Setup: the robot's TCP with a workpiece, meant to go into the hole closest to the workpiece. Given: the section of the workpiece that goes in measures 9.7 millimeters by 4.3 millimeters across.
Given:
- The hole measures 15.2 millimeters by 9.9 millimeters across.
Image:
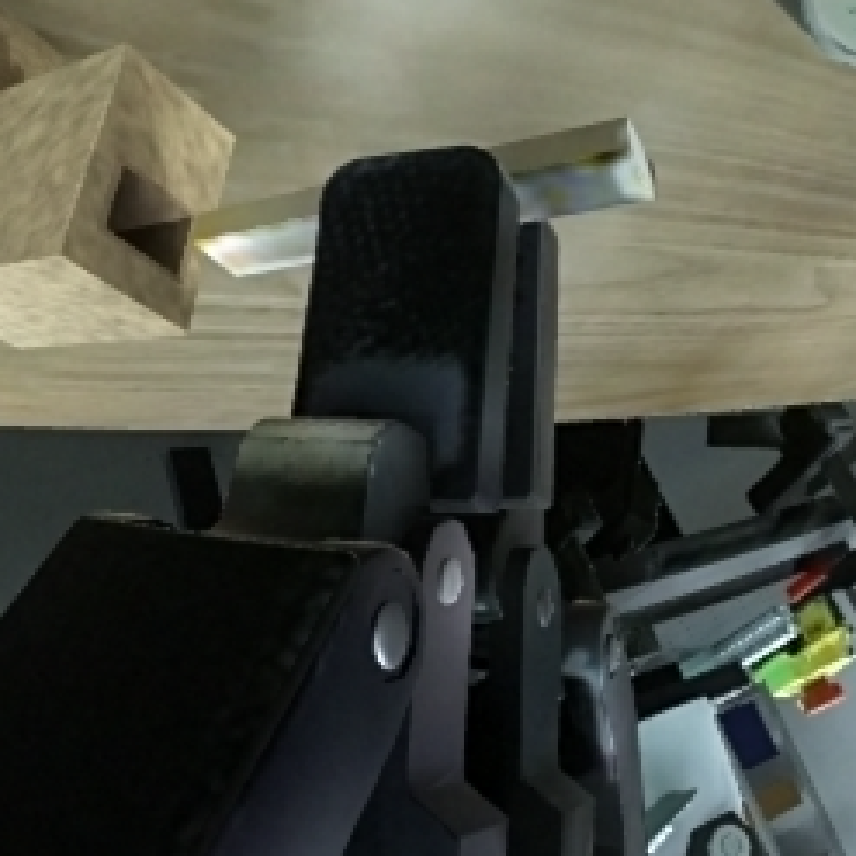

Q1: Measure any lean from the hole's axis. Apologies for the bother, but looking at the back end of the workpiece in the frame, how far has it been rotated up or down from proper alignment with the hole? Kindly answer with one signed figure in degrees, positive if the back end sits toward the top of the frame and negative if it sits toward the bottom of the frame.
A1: +2°

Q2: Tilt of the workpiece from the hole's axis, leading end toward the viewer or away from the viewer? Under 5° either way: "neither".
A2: neither

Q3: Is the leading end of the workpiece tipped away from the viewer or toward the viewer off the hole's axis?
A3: Toward

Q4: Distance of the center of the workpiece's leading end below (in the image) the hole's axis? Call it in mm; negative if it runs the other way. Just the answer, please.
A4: 4.8

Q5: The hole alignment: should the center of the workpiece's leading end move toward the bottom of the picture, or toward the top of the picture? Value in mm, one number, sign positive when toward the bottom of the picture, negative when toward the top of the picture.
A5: -4.8

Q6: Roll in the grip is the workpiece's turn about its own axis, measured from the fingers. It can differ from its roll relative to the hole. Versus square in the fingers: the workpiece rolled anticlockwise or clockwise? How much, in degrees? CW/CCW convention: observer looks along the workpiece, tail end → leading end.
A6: Clockwise, 10°

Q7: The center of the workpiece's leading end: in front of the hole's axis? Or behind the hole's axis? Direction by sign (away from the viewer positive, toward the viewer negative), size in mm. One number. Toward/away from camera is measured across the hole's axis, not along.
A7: -0.8

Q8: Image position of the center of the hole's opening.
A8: [151, 222]

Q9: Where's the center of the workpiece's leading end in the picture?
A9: [214, 247]

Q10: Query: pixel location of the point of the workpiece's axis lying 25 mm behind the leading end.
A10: [378, 211]

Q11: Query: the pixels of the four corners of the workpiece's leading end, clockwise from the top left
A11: [197, 214], [237, 252], [230, 279], [189, 241]

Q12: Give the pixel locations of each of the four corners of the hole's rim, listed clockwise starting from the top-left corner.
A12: [123, 165], [193, 216], [178, 276], [104, 228]

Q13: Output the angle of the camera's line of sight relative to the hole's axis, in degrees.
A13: 46°

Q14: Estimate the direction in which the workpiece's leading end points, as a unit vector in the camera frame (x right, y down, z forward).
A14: [-0.88, 0.18, 0.43]

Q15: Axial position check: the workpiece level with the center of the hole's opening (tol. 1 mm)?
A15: No

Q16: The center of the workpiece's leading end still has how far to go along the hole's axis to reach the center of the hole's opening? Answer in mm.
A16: 11.5 mm

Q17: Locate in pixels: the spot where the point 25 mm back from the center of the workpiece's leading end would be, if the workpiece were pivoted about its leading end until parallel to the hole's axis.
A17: [374, 221]

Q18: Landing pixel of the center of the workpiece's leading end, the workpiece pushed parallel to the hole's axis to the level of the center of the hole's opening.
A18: [153, 256]
